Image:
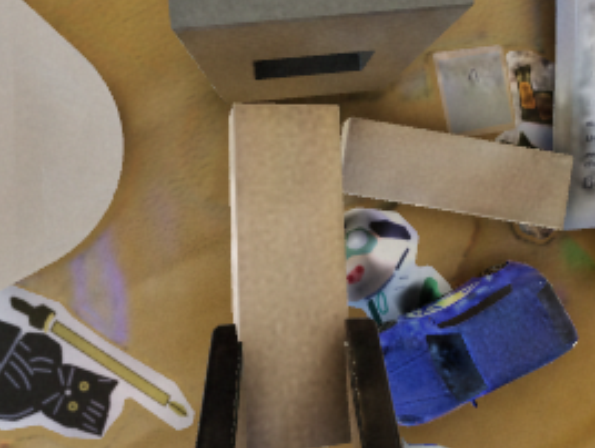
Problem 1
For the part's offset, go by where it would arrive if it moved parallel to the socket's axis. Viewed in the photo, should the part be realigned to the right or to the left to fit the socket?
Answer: Right

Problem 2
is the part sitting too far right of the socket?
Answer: no

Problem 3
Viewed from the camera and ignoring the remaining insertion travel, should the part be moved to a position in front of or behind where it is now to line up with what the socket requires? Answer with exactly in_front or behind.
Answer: behind

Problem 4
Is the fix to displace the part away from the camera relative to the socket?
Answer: Yes

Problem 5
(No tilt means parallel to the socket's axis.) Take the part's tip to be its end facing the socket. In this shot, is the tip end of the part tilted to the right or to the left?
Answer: It's tilted to the right.

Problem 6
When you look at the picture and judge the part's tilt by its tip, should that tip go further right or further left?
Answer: The tip should go further left.

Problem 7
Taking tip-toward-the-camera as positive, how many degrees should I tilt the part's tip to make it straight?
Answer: 4 degrees

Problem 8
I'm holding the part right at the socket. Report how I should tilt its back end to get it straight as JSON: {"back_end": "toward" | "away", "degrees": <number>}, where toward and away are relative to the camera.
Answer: {"back_end": "away", "degrees": 4}

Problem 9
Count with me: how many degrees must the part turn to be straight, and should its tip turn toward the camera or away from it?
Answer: 4 degrees, toward the camera.
